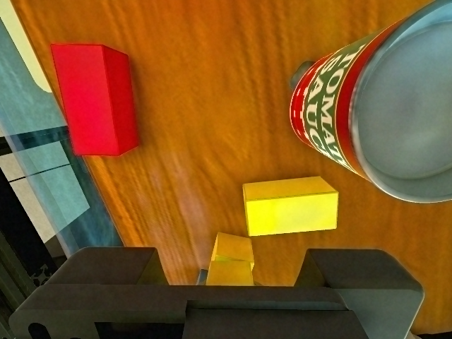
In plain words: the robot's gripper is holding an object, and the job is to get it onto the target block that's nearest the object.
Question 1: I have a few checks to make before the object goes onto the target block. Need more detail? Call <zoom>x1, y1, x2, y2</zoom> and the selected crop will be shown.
<zoom>180, 239, 280, 339</zoom>
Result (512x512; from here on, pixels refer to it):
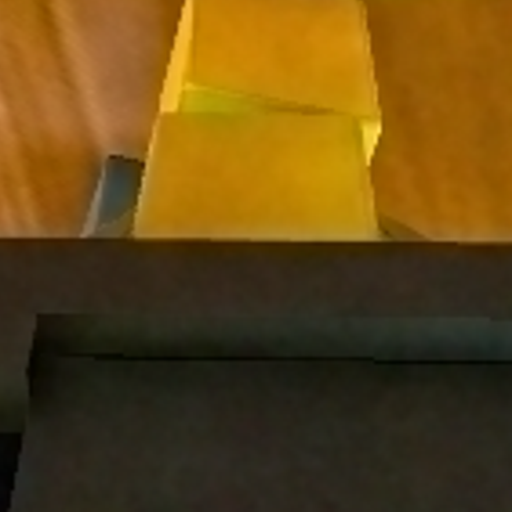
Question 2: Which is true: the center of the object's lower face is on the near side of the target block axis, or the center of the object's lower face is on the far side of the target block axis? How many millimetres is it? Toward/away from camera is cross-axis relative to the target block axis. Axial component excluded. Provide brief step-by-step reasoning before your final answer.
Leading end at (259, 210), target block at (260, 183)
Gap along the axis ≈ 5.1 mm
Pushed straight on, it lands at (259, 182)
Its miss has a component of 1.0 px to the near side
Scale that way ≈ 5.34 px/mm
Offset = 1.0 / 5.34 = 0.2 mm
So: 0.2 mm to the near side
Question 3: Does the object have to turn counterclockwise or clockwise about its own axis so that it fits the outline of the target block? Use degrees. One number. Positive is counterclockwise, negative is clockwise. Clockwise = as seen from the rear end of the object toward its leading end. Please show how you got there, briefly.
Across its leading end, its midline runs from (157, 210) to (361, 210)
Matched to the target block, that would run from (159, 187) to (358, 232)
So it's rolled about 14° counterclockwise
So: -14
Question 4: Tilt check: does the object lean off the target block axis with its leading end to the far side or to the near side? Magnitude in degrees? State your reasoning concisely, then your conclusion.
Leading end at (259, 210)
10 mm back along its center line: (259, 257)
If it were straight, that would be at (259, 271)
The difference has a component of 12.4 px to the near side
At about 5.7 px/mm, that's 12.4 / 5.7 = 2.2 mm
Its rear end leans asin(2.2 / 10) = 13° that way, so its leading end points to the far side
So: 13 degrees to the far side
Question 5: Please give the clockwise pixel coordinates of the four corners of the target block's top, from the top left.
(182, 84), (385, 124), (334, 275), (142, 239)
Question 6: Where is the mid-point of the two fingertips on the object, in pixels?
(251, 238)
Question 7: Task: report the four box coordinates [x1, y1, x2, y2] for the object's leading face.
[155, 109, 361, 309]
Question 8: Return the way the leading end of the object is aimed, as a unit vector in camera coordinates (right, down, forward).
[0.02, -0.11, 0.99]
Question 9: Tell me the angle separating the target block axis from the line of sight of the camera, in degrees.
45
